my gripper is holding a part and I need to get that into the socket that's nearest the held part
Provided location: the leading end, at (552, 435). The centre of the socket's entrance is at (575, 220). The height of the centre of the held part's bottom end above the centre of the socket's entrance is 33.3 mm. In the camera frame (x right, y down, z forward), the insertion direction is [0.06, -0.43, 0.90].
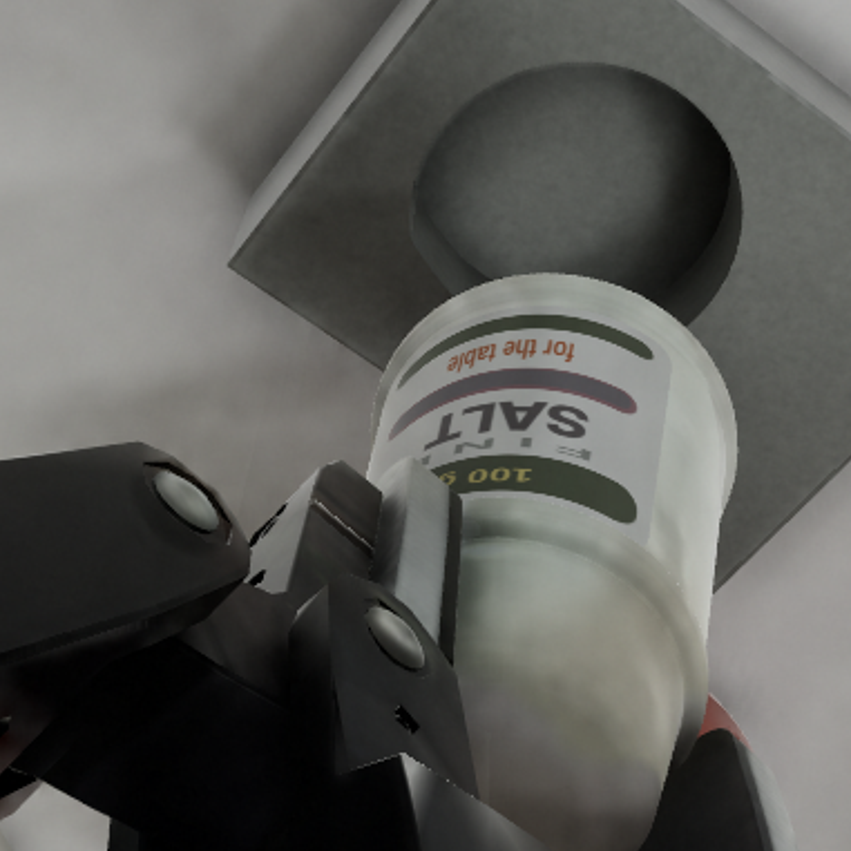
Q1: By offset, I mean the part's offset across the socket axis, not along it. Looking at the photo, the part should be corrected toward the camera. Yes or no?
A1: Yes

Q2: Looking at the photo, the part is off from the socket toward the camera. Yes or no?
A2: No

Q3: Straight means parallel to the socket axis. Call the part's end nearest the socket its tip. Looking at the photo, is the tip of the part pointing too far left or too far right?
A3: It's pointing too far right.

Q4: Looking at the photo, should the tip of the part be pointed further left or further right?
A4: It should be pointed further left.

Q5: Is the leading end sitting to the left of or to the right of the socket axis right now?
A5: left

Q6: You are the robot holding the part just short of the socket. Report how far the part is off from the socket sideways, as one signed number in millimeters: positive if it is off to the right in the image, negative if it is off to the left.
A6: -4 mm

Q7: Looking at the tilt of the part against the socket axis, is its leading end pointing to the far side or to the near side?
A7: far side

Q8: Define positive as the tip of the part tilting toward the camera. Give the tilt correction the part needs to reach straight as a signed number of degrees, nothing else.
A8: 2
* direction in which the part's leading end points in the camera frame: [0.16, -0.41, 0.90]
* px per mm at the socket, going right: 7.3
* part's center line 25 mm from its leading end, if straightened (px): (556, 550)
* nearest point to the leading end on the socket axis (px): (583, 331)
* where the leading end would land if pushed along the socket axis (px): (548, 315)
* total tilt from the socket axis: 6°
